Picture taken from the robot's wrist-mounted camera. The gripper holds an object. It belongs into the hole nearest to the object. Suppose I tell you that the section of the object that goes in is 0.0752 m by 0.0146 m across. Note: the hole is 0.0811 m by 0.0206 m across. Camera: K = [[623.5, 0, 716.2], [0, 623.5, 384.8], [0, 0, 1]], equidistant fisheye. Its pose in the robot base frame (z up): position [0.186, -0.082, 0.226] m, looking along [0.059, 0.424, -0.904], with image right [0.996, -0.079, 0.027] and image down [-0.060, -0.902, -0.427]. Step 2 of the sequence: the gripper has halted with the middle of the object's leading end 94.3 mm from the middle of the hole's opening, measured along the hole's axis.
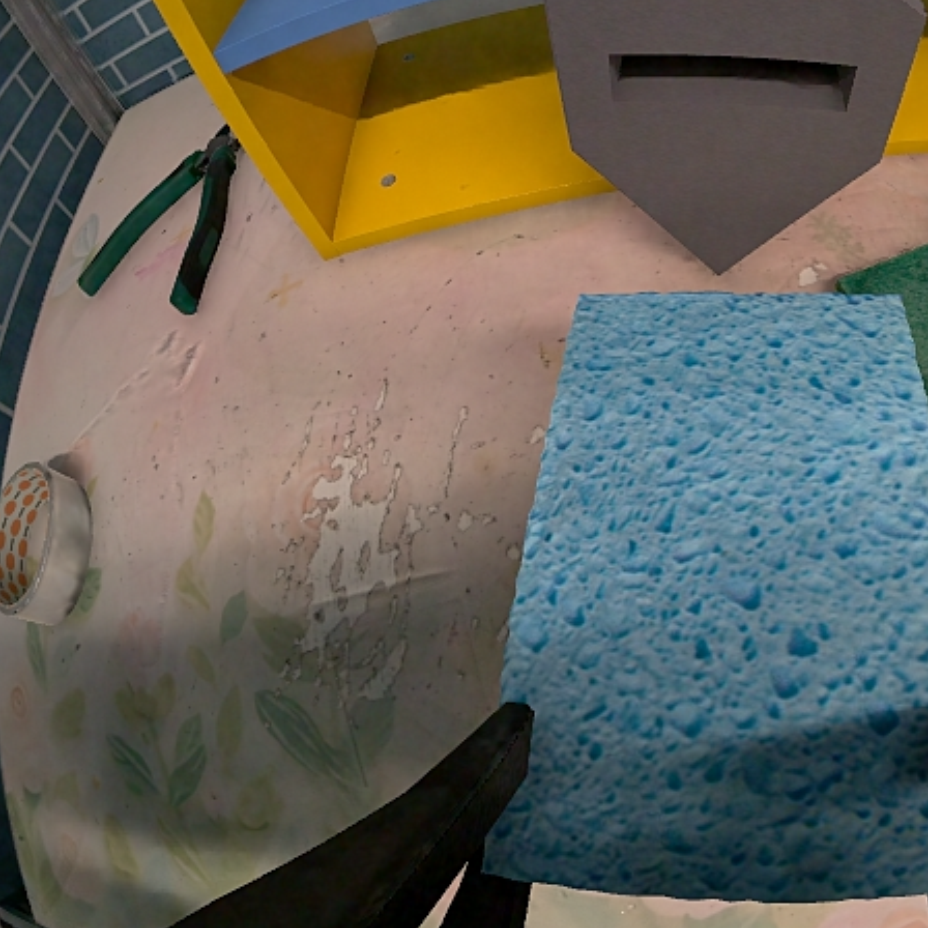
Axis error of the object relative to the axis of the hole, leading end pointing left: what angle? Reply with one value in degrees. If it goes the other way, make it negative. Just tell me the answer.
0
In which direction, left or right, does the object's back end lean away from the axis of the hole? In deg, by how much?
0 deg
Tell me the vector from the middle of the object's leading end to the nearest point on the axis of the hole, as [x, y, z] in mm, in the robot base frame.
[-1.8, 0.2, -4.4]
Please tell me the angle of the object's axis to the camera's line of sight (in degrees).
45 deg
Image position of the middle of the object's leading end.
(739,311)
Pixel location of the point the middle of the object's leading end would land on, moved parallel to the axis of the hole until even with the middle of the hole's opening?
(738,70)
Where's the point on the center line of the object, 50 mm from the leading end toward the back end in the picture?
(737,503)
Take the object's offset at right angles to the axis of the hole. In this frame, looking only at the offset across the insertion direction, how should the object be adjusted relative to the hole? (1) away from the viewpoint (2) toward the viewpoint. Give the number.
1
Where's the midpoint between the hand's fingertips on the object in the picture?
(733,725)
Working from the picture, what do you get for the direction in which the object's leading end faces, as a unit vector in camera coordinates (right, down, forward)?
[0.03, -0.79, 0.62]
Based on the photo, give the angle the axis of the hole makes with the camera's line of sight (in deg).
37 deg
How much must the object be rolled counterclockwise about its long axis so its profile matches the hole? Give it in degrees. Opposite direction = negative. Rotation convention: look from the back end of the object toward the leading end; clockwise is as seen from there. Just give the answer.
-4
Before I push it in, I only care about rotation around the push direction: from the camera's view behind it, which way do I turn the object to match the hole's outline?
Clockwise
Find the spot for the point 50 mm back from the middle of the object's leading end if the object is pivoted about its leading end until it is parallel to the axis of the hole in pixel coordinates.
(739,522)
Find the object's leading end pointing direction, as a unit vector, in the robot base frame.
[0.11, 0.97, -0.22]
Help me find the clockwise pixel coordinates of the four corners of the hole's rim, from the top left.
(607,54), (857,65), (846,111), (612,102)
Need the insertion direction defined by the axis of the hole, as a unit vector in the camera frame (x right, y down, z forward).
[0.02, -0.90, 0.43]
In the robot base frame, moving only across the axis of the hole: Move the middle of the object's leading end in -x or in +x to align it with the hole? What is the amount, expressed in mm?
-x, 2 mm
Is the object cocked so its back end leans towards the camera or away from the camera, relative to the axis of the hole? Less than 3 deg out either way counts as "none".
Towards
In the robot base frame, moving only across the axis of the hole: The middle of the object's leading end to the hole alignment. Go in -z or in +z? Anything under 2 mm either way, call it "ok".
-z
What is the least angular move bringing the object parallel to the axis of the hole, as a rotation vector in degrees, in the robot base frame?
[13, -1, 1]
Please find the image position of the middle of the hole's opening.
(731,80)
